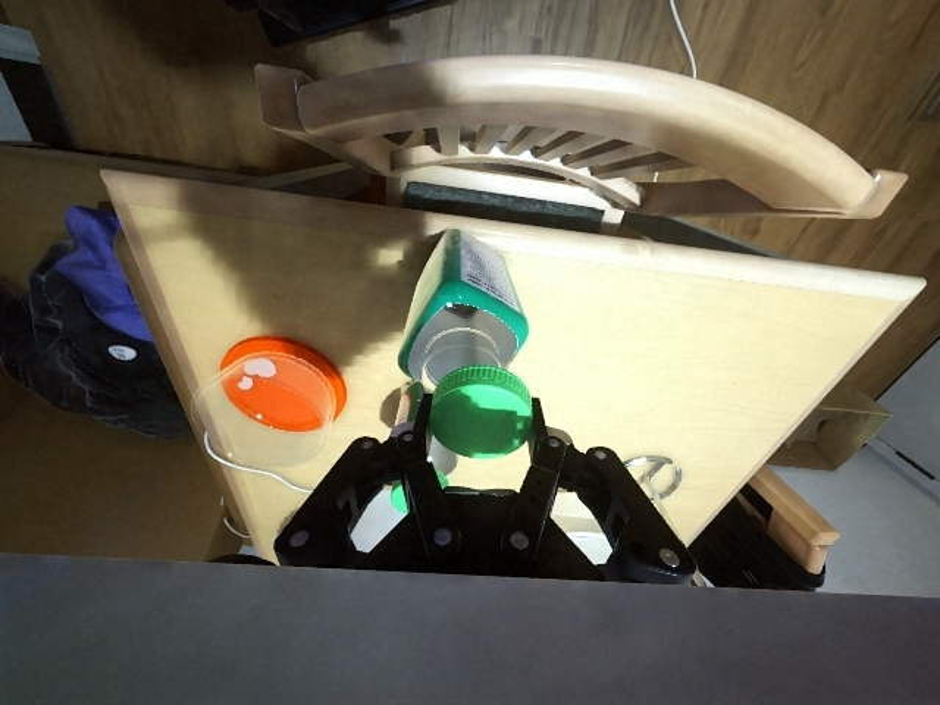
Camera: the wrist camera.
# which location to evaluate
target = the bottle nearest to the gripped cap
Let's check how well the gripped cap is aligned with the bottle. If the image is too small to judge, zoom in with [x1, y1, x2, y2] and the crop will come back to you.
[380, 260, 580, 460]
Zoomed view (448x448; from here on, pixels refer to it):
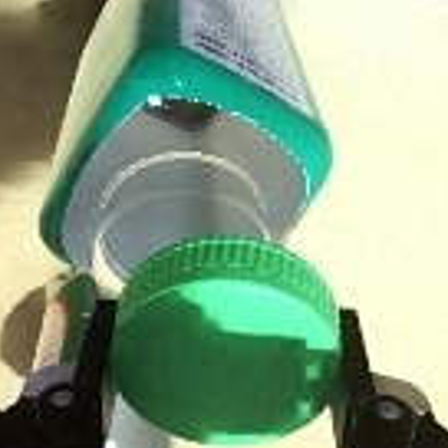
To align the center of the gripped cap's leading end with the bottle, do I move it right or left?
left
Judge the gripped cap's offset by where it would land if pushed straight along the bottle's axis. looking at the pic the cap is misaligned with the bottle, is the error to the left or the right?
to the right
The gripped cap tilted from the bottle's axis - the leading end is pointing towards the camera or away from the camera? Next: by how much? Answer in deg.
towards, 1.0°
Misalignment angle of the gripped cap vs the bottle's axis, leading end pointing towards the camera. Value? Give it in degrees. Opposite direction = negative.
+1.0
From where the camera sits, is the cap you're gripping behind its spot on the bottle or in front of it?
Behind
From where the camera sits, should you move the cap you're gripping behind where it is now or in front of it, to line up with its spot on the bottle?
In front
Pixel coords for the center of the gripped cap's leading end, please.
(227, 324)
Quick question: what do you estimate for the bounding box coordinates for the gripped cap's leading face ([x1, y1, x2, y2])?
[116, 234, 339, 400]
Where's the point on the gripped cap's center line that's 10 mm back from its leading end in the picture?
(225, 351)
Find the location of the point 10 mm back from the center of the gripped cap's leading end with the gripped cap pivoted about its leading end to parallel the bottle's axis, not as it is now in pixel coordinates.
(229, 350)
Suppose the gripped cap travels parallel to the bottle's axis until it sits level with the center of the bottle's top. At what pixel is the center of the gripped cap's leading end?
(220, 245)
